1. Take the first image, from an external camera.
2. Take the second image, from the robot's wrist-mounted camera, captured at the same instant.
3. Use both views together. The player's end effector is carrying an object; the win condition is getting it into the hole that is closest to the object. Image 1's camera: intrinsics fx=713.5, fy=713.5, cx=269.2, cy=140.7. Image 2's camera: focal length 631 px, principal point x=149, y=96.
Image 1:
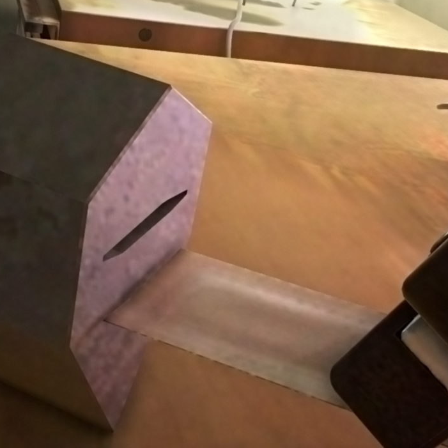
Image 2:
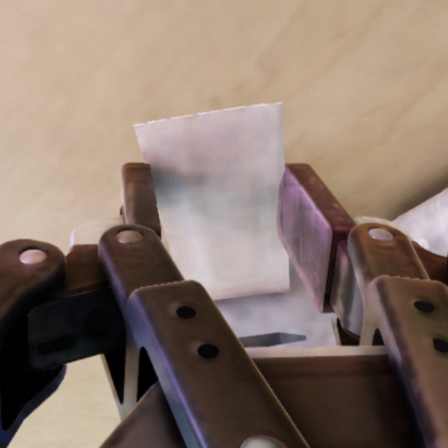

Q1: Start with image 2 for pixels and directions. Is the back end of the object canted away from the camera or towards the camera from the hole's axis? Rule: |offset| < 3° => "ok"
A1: towards
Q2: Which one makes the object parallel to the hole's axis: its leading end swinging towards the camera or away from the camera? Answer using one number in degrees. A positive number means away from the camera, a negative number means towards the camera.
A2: -5
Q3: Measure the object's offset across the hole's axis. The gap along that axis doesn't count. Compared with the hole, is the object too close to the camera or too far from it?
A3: Too far
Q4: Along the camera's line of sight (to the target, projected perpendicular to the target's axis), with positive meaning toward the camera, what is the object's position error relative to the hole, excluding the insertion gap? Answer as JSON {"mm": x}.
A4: {"mm": -16}
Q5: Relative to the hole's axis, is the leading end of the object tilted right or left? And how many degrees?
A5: left, 1°
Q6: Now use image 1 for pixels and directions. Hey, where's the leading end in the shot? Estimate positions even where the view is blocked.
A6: x=145, y=282
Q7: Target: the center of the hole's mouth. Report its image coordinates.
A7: x=149, y=222
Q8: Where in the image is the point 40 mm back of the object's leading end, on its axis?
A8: x=302, y=335
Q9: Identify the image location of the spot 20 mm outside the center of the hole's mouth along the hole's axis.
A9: x=228, y=252
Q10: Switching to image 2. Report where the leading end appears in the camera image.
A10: x=237, y=297
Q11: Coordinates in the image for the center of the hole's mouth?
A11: x=245, y=343
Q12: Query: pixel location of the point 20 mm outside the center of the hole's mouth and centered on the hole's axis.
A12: x=238, y=311
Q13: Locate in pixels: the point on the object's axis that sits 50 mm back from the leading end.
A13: x=224, y=217
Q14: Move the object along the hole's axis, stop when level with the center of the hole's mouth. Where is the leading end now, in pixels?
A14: x=238, y=298
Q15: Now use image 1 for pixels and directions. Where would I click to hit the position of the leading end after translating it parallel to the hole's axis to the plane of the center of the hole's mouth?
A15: x=140, y=280
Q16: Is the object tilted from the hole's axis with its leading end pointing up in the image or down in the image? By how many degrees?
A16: down, 3°
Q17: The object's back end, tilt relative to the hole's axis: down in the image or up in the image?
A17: up
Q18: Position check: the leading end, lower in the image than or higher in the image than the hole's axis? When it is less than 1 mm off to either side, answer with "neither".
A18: lower
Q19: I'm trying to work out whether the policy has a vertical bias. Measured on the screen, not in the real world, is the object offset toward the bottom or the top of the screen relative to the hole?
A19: Bottom
